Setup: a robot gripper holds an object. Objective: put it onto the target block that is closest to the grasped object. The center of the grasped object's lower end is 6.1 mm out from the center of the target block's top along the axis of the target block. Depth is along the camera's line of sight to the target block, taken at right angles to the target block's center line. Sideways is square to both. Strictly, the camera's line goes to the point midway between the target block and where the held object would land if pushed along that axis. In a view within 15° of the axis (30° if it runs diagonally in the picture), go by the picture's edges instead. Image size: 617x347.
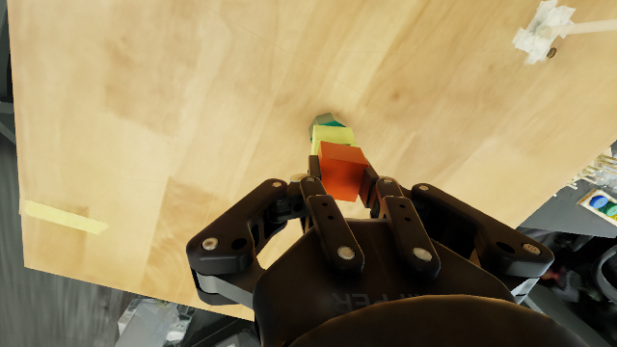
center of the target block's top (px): [334, 158]
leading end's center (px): [335, 161]
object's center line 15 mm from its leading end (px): [338, 171]
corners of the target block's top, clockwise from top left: [315, 140], [357, 143], [351, 175], [311, 172]
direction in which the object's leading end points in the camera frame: [-0.03, -0.54, 0.84]
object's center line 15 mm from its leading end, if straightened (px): [338, 169]
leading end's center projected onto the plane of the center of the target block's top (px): [334, 158]

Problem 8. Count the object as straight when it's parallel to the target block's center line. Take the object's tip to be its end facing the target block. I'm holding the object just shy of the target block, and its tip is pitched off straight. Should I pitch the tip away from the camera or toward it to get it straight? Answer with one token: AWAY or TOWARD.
AWAY

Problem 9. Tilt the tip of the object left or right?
Left

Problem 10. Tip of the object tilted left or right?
Right

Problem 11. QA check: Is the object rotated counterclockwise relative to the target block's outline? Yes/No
No

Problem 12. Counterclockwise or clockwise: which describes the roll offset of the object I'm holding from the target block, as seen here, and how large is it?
Clockwise, 7°.

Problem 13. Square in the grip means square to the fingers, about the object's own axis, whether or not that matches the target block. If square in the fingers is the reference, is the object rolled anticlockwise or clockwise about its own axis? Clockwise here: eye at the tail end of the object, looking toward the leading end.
clockwise

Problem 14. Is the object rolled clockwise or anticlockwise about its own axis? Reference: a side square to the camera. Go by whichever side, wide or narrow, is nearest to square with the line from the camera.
clockwise
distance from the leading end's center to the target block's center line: 0.4 mm
